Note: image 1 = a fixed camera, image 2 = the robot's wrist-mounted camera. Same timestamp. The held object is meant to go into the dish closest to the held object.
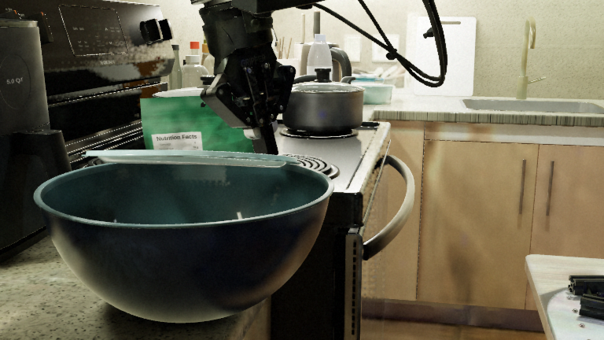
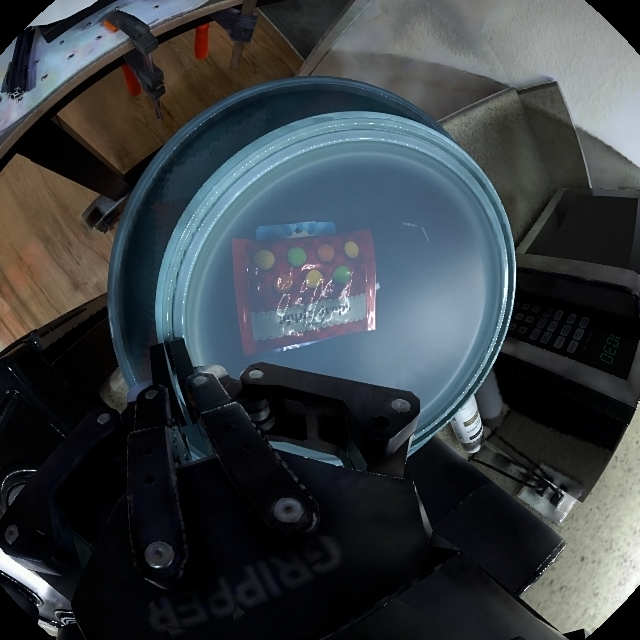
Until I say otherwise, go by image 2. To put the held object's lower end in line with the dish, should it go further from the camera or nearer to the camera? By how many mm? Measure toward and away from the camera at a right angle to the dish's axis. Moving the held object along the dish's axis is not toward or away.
Further, 6.0 mm

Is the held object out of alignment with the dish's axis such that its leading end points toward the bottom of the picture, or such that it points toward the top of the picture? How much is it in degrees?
Up, 10 degrees

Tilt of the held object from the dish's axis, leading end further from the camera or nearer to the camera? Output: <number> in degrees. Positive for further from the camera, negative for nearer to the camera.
5

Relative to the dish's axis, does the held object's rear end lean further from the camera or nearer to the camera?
Nearer
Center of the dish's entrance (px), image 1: (189, 185)
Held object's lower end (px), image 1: (192, 165)
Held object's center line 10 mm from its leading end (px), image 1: (193, 155)
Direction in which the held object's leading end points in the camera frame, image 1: [-0.03, 1.00, 0.01]
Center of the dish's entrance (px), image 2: (368, 306)
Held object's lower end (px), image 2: (366, 334)
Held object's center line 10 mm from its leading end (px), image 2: (373, 342)
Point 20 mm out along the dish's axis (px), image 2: (387, 313)
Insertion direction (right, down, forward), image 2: [-0.38, -0.23, 0.89]
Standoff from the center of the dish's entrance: 17.6 mm
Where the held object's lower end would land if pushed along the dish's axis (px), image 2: (351, 326)
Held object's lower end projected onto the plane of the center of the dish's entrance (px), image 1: (193, 181)
